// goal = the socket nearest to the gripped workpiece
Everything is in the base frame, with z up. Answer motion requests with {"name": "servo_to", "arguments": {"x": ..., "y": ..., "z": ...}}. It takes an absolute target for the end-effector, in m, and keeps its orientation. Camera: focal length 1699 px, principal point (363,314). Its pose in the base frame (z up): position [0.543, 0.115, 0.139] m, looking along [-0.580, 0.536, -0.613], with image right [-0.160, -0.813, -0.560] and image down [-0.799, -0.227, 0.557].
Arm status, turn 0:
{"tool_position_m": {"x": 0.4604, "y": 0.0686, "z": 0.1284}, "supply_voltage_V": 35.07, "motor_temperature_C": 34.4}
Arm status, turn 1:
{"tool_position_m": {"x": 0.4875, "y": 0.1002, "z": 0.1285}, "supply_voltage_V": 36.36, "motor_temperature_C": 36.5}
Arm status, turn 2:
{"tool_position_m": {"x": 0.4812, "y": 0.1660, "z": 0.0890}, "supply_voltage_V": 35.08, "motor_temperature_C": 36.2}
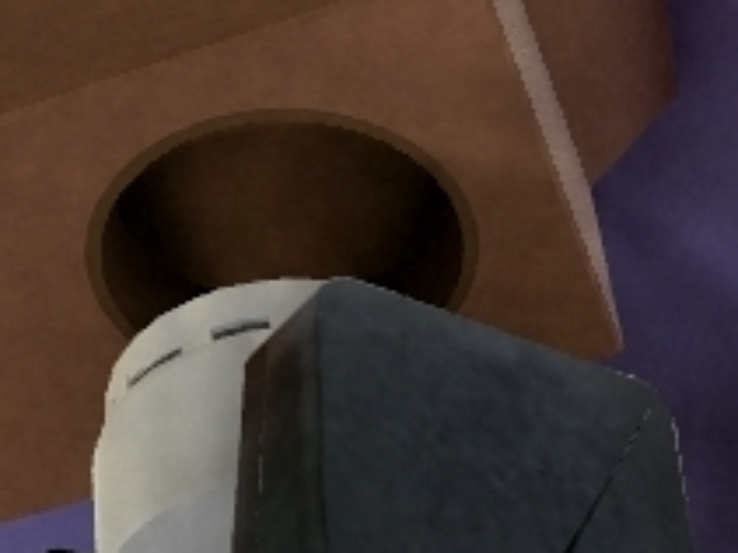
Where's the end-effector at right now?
{"x": 0.4812, "y": 0.1660, "z": 0.0890}
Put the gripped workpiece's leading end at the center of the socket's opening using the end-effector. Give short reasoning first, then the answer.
Now at {"x": 0.4812, "y": 0.1660, "z": 0.0890}
Move by {"x": 0.0008, "y": 0.0078, "z": -0.0106}
x: 0.4812 + 0.0008 = 0.4820
y: 0.1660 + 0.0078 = 0.1738
z: 0.0890 - 0.0106 = 0.0784
Answer: {"name": "servo_to", "arguments": {"x": 0.4820, "y": 0.1738, "z": 0.0784}}
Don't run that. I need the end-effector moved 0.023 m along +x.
{"name": "servo_to", "arguments": {"x": 0.5042, "y": 0.1660, "z": 0.0890}}
